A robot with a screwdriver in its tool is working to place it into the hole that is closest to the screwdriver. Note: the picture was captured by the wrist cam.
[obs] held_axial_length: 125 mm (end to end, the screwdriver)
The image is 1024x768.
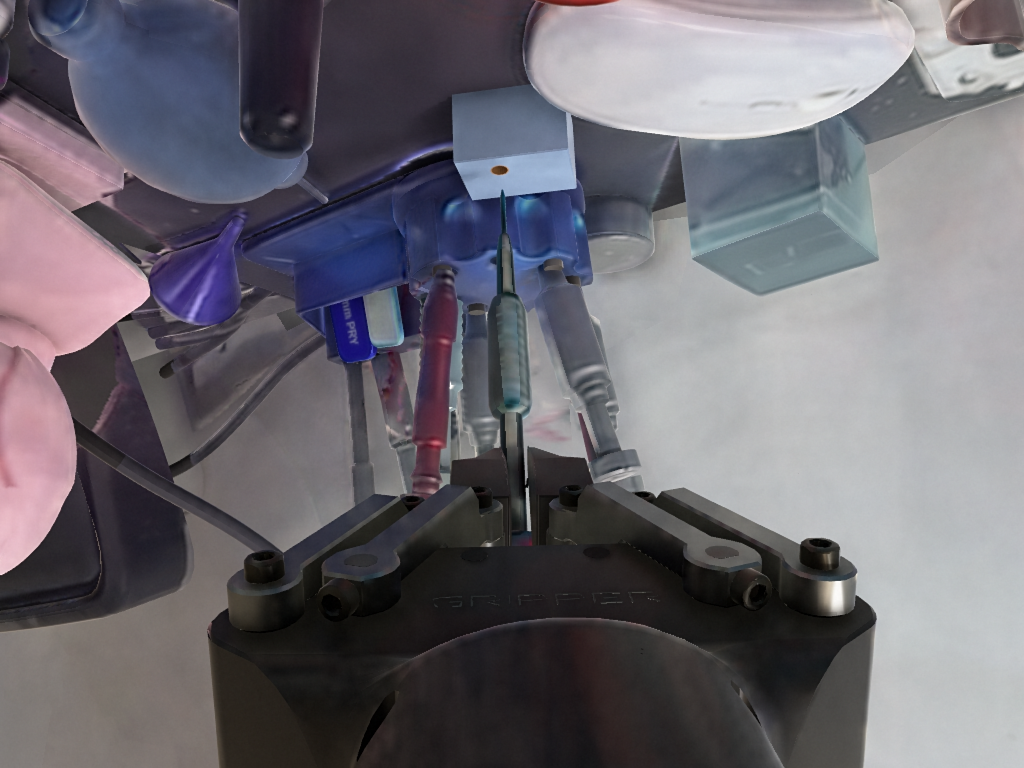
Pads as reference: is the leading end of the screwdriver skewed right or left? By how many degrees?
0°
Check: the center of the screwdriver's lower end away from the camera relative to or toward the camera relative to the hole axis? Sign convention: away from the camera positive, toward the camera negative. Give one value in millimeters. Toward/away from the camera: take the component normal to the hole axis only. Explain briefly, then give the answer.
Leading end at [502, 190], hole at [499, 170]
Gap along the axis ≈ 8.9 mm
Pushed straight in, it lands at [501, 164]
Its miss has a component of 5.8 px toward the camera
Scale that way ≈ 1.51 px/mm
Offset = 5.8 / 1.51 = 3.8 mm
Answer: -3.8
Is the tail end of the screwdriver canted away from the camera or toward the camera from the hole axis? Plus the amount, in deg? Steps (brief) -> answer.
If it were straight, the screwdriver would be seen about 63° from end-on
It's seen about 49° from end-on
Its tail end leans 63 - 49 = 14° toward the camera, so its leading end points away from the camera
Answer: toward, 14°
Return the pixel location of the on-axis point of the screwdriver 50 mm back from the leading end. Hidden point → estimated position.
[508, 323]
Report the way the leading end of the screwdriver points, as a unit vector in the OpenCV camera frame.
[-0.04, -0.88, 0.48]
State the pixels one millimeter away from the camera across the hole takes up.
1.5
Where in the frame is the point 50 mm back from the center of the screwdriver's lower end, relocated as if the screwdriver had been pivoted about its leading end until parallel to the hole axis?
[508, 341]
